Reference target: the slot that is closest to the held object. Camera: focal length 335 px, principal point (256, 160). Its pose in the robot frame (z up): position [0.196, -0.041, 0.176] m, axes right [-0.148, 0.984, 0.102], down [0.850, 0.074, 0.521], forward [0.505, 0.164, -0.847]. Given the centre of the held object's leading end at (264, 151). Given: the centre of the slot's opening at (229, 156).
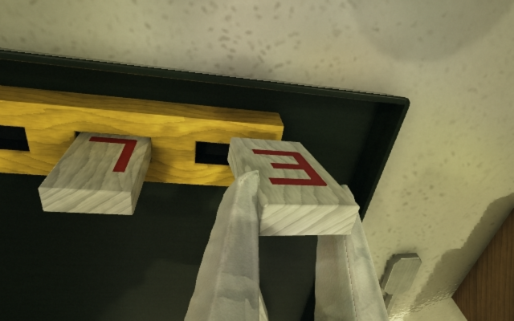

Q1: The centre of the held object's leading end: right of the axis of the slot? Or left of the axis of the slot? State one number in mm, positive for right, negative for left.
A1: 17.5

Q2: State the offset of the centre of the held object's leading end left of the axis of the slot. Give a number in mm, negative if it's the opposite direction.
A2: -17.5

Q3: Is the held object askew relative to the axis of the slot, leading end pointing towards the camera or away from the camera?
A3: Away

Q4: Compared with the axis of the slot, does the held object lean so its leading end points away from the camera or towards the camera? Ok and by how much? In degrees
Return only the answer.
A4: Away, 4°

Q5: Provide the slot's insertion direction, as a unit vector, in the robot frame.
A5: [0.00, 0.00, -1.00]

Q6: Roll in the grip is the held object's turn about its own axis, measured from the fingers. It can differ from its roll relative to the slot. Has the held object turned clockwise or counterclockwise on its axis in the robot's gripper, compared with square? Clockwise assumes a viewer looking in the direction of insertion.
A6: Counterclockwise

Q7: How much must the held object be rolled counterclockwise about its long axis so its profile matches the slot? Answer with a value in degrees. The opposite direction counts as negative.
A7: 3

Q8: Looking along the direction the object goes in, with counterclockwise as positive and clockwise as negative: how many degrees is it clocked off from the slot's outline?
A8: -3°

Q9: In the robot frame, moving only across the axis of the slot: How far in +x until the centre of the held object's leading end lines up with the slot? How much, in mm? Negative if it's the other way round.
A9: 15.2

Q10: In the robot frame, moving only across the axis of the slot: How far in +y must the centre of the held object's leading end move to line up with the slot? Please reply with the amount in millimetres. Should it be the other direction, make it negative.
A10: -14.1

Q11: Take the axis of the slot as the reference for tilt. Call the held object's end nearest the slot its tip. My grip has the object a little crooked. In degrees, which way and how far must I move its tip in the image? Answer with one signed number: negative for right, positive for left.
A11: -9°

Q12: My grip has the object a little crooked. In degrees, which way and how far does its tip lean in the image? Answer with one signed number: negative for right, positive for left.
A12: 9°

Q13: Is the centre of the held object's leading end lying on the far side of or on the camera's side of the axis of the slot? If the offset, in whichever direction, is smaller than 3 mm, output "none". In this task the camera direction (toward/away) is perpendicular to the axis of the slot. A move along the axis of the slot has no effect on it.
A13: Camera's side

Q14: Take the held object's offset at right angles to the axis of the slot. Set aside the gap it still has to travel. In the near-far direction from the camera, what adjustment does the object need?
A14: Move it farther from the camera.
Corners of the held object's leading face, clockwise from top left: (230, 136), (300, 141), (294, 164), (226, 160)
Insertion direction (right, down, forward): [-0.10, -0.52, 0.85]
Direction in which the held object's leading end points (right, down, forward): [-0.25, -0.43, 0.87]
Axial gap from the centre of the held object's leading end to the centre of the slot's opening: 18.8 mm
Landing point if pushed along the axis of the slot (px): (259, 132)
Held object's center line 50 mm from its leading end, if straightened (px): (282, 224)
